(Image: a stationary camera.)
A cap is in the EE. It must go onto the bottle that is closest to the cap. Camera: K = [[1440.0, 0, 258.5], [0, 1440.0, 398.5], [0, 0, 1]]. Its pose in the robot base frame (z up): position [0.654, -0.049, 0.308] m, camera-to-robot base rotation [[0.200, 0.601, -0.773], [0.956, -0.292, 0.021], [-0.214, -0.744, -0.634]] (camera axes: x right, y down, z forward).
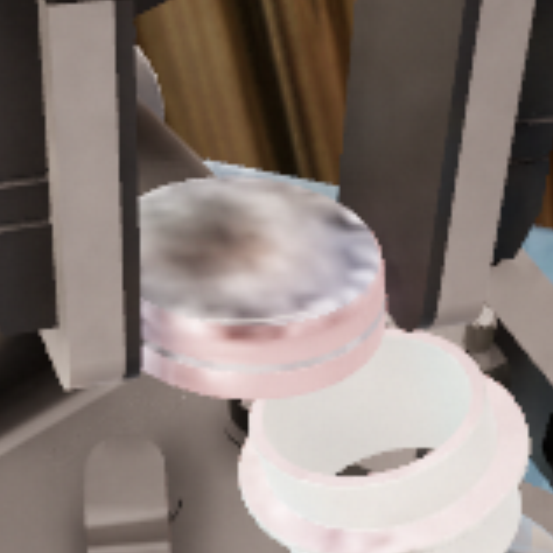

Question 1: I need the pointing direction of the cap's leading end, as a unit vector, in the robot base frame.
[-0.02, -0.27, -0.96]

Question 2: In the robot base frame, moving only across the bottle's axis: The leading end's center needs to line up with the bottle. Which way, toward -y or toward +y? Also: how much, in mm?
+y, 9 mm

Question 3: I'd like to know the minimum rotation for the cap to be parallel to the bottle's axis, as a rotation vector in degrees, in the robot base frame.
[16, -1, 0]

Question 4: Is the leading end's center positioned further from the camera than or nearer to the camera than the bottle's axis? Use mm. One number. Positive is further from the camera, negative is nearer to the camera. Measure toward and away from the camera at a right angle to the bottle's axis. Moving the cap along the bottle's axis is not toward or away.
4

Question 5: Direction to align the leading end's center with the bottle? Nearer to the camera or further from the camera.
nearer

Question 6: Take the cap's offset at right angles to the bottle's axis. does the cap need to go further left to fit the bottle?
no

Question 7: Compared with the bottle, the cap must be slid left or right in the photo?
Right

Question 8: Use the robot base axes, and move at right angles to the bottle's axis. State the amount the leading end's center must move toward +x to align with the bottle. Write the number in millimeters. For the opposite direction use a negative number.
4

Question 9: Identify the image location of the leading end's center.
(243, 313)

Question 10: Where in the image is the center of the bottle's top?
(365, 401)

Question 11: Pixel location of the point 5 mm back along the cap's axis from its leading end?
(246, 271)

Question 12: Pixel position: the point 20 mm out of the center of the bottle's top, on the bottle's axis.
(330, 244)

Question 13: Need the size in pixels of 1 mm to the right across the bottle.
9.7

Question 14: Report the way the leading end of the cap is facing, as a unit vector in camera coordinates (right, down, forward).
[-0.06, 0.78, 0.62]

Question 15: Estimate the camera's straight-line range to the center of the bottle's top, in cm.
14.9 cm

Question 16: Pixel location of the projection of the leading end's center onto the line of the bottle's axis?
(344, 309)

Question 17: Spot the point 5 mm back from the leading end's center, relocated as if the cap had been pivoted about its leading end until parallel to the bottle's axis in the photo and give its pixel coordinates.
(232, 273)

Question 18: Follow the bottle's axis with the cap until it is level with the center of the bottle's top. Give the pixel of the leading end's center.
(269, 402)
